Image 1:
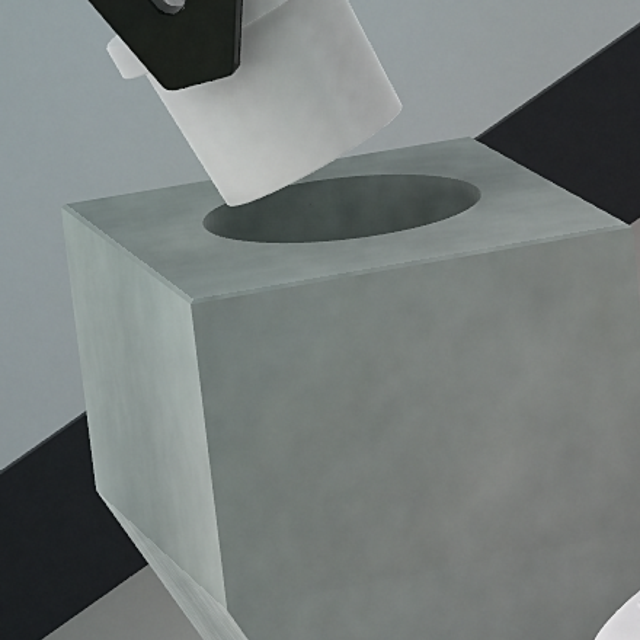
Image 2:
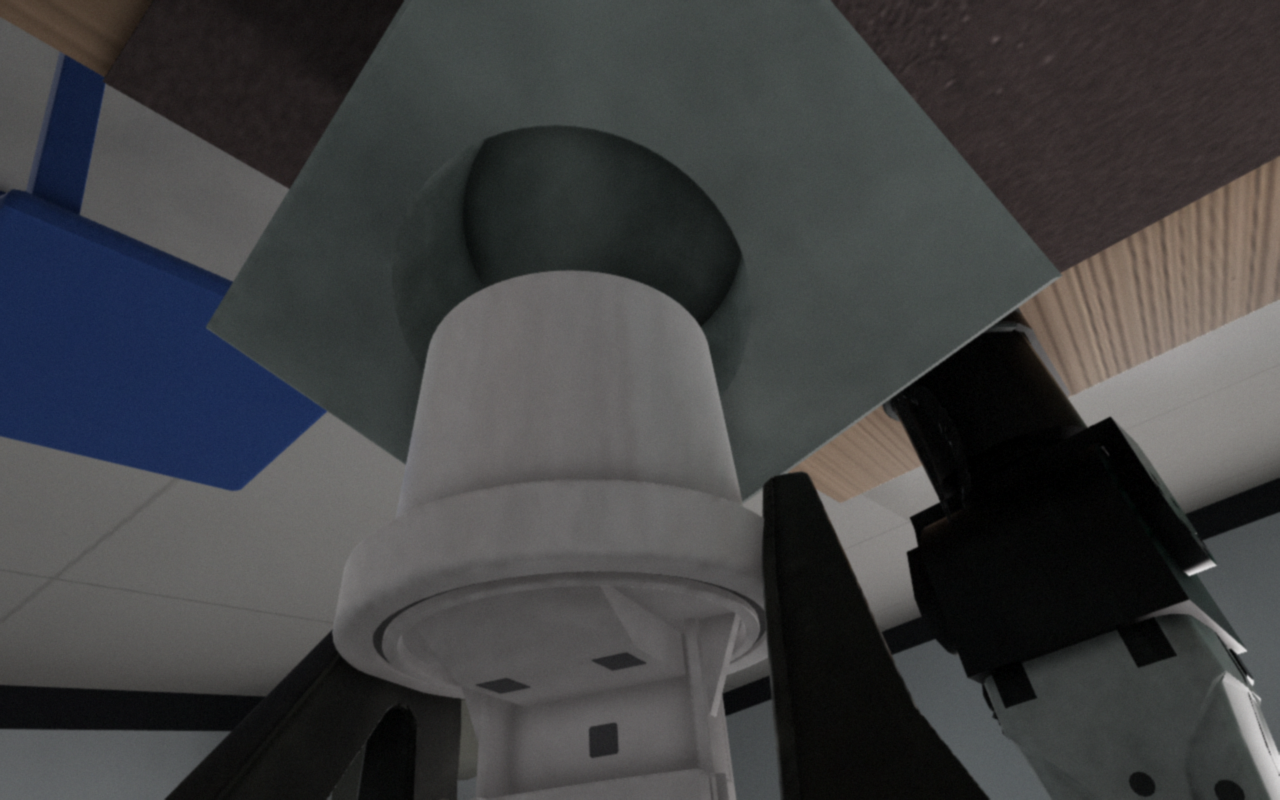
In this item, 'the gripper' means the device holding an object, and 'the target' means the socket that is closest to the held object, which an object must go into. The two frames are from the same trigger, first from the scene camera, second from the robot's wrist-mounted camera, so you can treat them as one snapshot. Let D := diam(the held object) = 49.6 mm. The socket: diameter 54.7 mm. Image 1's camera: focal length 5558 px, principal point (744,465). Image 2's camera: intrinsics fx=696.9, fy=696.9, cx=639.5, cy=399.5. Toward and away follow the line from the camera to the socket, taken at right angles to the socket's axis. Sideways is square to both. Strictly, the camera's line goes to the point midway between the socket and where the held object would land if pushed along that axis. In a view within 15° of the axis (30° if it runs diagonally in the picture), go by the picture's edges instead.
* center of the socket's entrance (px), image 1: (342,207)
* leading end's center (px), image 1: (315,156)
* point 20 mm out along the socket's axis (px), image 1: (330,108)
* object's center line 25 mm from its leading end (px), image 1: (251,44)
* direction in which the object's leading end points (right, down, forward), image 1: [0.48, 0.85, 0.22]
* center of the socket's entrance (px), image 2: (569,315)
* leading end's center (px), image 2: (571,371)
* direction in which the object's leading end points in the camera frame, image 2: [-0.07, -0.81, 0.59]
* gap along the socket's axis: 11 mm
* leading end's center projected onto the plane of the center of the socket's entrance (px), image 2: (583,336)
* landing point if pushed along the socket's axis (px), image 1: (321,210)
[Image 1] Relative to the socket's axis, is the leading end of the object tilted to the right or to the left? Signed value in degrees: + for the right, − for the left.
23
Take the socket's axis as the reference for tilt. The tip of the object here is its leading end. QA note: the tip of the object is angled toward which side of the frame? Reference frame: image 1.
Right
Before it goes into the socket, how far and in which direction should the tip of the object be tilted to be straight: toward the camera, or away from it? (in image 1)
4° away from the camera
